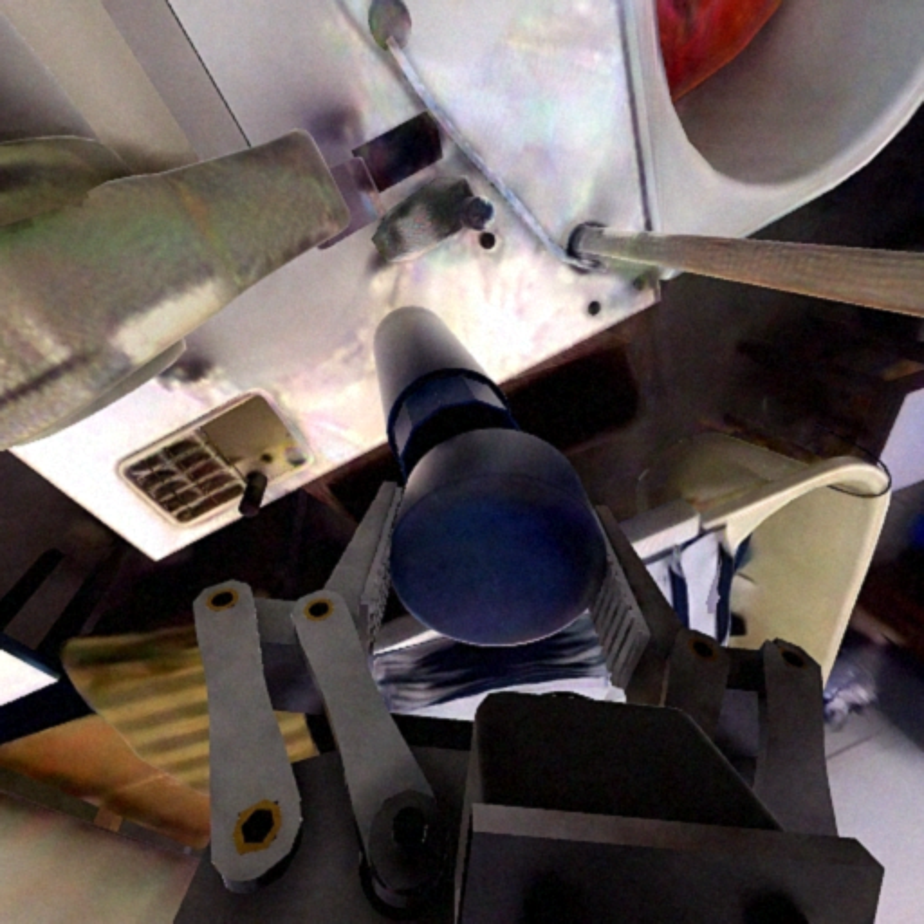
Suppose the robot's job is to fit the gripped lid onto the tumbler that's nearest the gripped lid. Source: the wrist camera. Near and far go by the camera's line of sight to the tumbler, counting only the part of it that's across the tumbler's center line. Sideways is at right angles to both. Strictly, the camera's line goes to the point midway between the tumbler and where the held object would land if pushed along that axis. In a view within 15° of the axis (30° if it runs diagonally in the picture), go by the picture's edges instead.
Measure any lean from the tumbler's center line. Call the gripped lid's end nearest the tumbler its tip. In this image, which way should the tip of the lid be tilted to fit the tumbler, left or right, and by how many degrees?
Left, 12.3 degrees
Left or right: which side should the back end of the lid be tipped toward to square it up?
Right
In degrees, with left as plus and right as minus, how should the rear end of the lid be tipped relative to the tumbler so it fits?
-12.3°
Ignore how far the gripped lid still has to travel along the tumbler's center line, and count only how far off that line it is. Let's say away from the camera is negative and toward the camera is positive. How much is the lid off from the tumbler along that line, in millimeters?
+3.1 mm
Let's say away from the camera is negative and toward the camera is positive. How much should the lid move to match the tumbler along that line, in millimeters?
-3.1 mm
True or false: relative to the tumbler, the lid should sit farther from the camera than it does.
True
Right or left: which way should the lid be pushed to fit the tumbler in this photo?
It should be pushed to the left.
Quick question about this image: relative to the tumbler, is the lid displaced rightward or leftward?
It's displaced rightward.
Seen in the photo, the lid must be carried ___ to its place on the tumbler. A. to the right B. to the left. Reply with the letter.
B
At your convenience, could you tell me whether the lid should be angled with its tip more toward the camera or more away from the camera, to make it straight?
Toward
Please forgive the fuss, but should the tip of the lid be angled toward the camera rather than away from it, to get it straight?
Yes
